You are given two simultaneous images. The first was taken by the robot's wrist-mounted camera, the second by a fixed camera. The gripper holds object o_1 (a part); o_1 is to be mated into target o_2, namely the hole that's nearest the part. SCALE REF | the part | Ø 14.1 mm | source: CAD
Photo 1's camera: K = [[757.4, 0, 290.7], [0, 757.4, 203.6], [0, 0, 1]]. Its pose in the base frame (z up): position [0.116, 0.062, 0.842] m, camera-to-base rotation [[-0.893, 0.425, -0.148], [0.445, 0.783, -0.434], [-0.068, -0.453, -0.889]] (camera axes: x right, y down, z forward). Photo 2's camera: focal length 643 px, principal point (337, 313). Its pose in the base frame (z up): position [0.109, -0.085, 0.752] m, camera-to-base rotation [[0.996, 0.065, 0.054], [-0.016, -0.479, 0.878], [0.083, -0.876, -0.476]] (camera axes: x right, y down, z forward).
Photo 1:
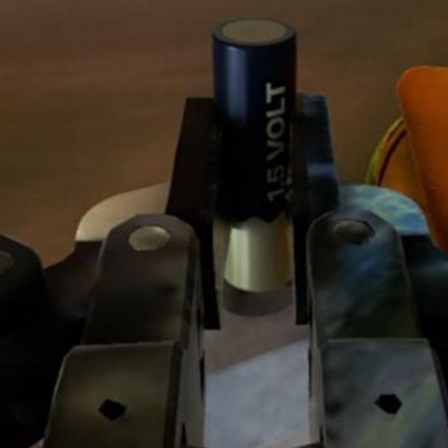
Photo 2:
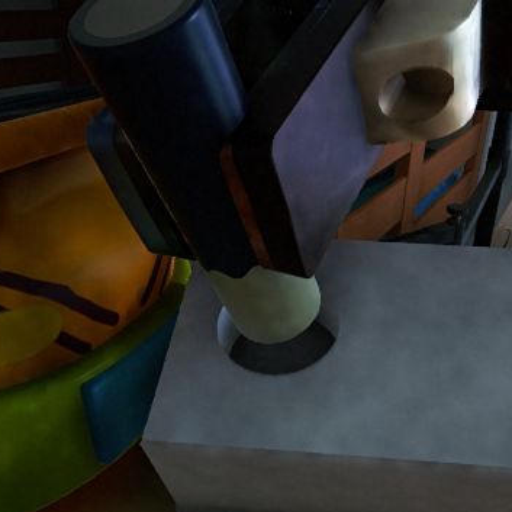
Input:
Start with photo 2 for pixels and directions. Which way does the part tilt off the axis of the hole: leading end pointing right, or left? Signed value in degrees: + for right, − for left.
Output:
11
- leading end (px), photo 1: (258, 274)
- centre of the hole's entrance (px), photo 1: (261, 280)
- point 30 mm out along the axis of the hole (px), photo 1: (230, 158)
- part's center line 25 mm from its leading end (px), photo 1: (256, 165)
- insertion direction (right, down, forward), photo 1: [0.16, 0.78, 0.61]
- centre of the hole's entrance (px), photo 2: (278, 322)
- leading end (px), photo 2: (279, 311)
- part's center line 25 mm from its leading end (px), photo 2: (225, 197)
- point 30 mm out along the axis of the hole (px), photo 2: (255, 178)
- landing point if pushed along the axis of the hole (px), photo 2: (280, 319)
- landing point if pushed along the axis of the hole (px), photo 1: (260, 282)
